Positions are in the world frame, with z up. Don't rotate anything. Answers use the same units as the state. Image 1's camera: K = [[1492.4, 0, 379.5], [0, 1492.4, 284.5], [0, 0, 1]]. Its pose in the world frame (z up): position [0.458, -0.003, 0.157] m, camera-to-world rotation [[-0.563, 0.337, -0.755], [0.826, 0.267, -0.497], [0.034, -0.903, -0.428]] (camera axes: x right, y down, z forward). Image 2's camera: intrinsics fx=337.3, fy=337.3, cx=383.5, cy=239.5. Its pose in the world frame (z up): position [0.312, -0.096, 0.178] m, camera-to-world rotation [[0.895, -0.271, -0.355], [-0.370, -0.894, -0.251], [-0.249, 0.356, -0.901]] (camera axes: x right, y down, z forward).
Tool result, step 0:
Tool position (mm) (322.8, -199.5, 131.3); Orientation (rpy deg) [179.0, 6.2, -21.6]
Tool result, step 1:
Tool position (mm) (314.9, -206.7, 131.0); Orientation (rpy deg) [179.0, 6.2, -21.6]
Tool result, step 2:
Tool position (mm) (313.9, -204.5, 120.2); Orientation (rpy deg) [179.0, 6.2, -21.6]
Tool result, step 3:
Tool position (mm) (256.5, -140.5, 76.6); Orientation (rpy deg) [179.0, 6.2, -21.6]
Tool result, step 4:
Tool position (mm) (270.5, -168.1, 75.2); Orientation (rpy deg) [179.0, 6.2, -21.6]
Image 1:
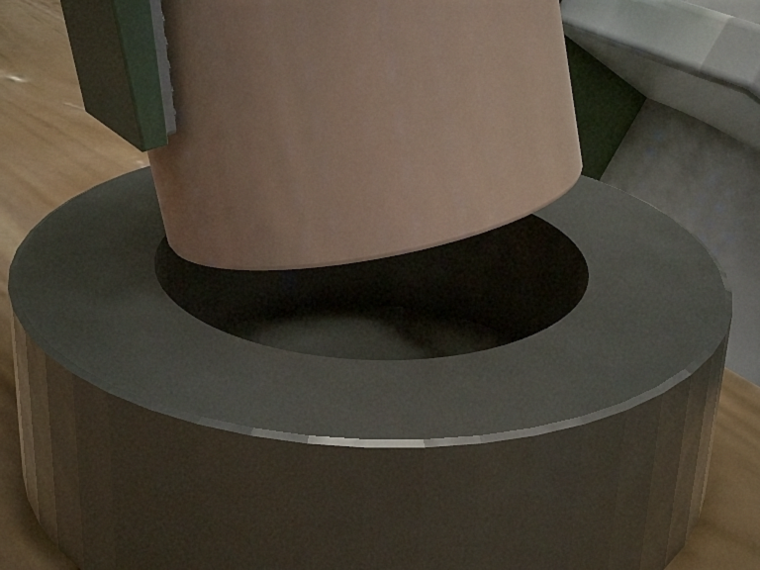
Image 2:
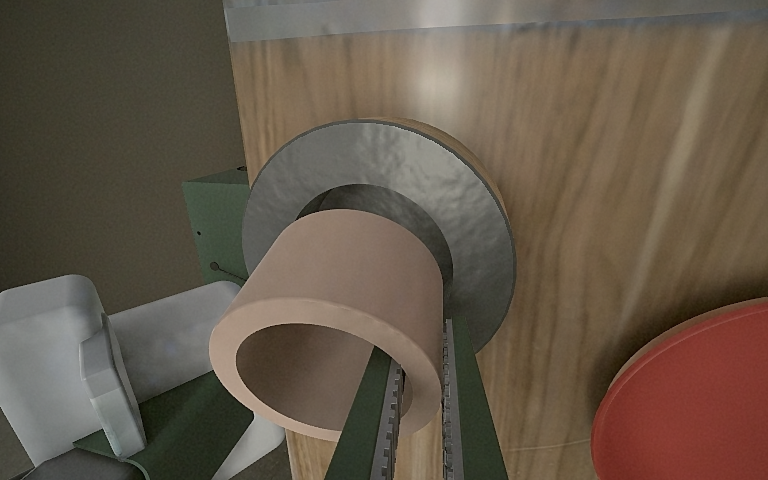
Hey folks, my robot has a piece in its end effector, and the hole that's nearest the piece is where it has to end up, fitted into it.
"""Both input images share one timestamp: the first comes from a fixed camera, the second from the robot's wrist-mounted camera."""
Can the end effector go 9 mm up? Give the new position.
(270.5, -168.1, 84.2)
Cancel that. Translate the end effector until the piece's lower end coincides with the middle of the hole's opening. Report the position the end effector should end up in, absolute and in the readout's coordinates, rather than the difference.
(273.6, -166.1, 64.9)
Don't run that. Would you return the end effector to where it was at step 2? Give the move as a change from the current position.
(43.4, -36.4, 45.0)
